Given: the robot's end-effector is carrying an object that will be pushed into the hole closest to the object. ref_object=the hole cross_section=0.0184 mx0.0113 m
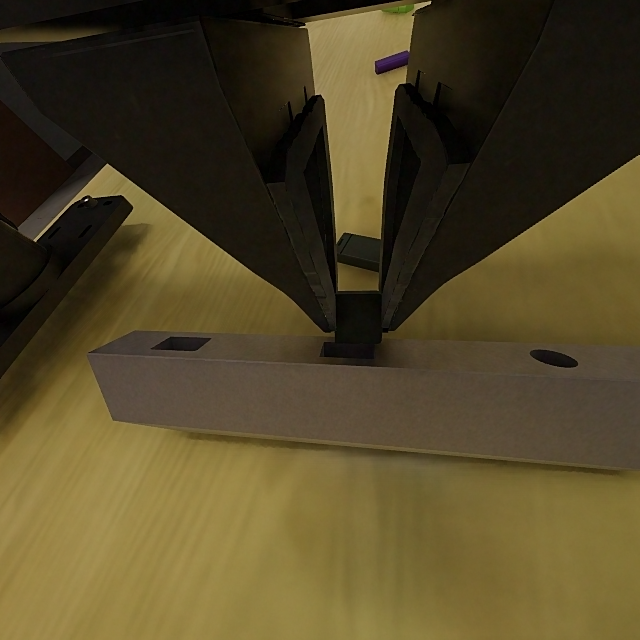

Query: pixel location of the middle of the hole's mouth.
(348, 349)
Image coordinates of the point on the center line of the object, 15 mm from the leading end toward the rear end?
(358, 299)
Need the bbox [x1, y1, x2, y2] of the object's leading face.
[334, 335, 381, 344]
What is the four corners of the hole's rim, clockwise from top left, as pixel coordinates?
(323, 341), (374, 343), (376, 359), (319, 356)
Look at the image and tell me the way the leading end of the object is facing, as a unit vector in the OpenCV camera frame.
[0.04, 0.97, 0.25]
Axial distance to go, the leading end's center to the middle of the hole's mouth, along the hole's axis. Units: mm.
0.8 mm
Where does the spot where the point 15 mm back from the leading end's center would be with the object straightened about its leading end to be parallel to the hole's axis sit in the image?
(358, 300)
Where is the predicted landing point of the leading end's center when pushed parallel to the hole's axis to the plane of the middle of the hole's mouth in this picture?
(357, 342)
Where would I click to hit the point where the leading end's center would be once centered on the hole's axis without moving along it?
(348, 347)
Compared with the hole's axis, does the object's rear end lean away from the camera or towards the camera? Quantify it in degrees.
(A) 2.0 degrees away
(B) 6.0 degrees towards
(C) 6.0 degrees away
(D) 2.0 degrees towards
C
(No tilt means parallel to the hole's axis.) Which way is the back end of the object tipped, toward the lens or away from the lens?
Away from the lens
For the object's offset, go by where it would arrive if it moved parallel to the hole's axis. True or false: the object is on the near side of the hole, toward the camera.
False
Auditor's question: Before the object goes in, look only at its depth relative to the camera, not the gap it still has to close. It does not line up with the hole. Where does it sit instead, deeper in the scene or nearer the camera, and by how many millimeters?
Deeper in the scene, 6.5 mm
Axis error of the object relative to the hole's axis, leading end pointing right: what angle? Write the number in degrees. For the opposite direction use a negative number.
1.0
